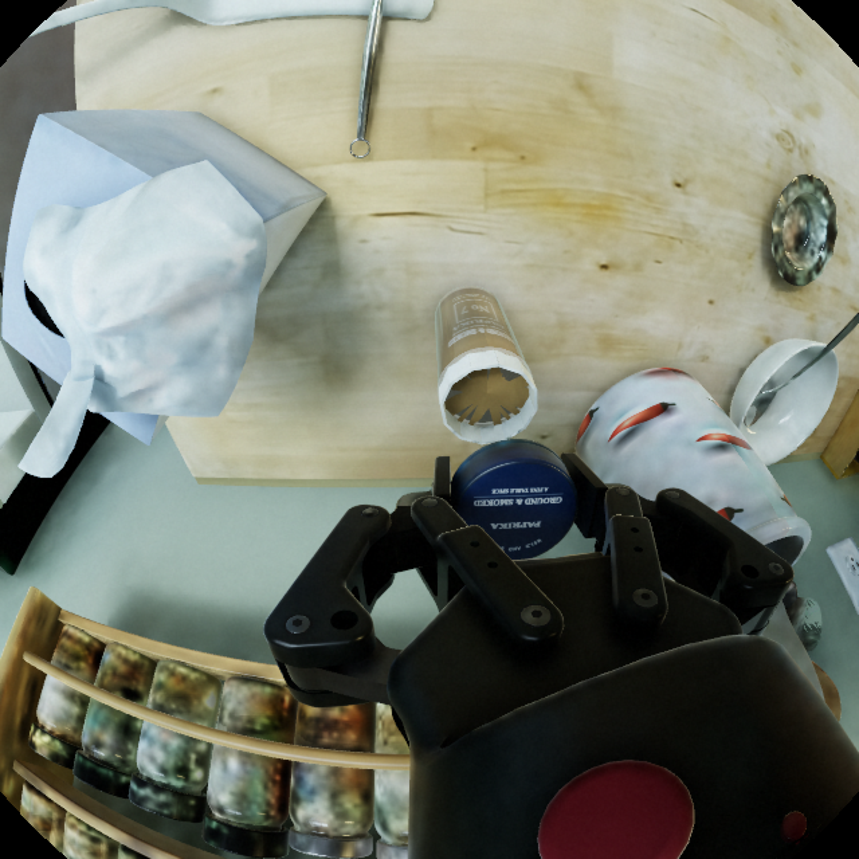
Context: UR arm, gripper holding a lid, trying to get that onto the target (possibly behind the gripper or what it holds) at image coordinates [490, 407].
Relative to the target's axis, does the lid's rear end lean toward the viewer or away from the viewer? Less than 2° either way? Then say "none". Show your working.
If it were straight, the lid would be seen about 51° from end-on
It's seen about 36° from end-on
Its rear end leans 51 - 36 = 15° toward the viewer, so its leading end points away from the viewer
Final answer: toward
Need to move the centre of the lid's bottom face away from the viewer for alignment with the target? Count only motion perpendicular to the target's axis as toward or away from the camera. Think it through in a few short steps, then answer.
Leading end at [510, 494], target at [490, 407]
Gap along the axis ≈ 36.4 mm
Pushed straight on, it lands at [497, 437]
Its miss has a component of 30.6 px away from the viewer
Scale that way ≈ 1.63 px/mm
Offset = 30.6 / 1.63 = 18.8 mm
Final answer: no
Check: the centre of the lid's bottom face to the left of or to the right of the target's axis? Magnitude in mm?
0.1 mm right
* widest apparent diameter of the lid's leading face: 122 px
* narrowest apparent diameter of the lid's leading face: 100 px
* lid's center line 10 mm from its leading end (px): [514, 507]
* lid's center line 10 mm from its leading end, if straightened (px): [514, 512]
